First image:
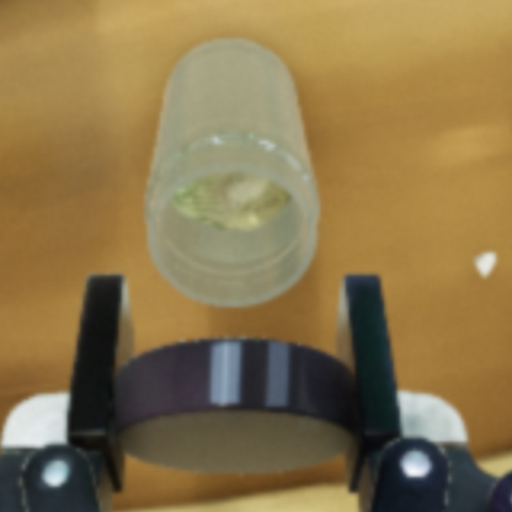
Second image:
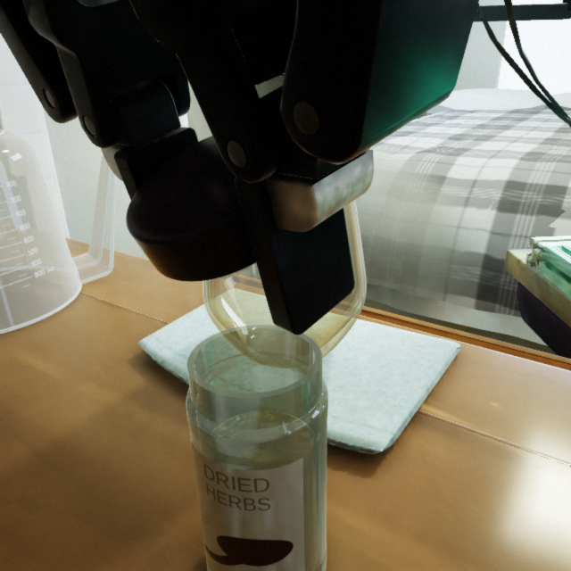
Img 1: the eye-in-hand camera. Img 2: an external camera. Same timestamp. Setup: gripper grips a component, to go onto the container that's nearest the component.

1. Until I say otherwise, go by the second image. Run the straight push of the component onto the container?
Not yet. Tilt the component's back end 21.5° to the right and 17.1° away from the viewer, pivoting on its leading end. Move the component 4 mm to the right and 3 mm away from the viewer. Then push it straight on.
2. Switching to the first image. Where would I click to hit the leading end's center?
(234, 384)
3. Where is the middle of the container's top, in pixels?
(232, 239)
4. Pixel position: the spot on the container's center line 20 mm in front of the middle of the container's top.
(232, 291)
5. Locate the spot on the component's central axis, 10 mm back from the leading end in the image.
(234, 435)
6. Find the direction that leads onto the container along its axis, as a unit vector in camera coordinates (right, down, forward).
[0.00, -0.61, 0.79]
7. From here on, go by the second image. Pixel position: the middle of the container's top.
(255, 357)
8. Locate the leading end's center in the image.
(231, 216)
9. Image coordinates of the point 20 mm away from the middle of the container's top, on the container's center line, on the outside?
(251, 293)
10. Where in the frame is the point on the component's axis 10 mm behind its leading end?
(212, 183)
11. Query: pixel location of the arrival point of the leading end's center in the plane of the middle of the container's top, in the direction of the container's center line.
(241, 364)
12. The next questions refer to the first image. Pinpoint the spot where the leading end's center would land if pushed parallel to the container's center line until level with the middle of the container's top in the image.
(232, 257)
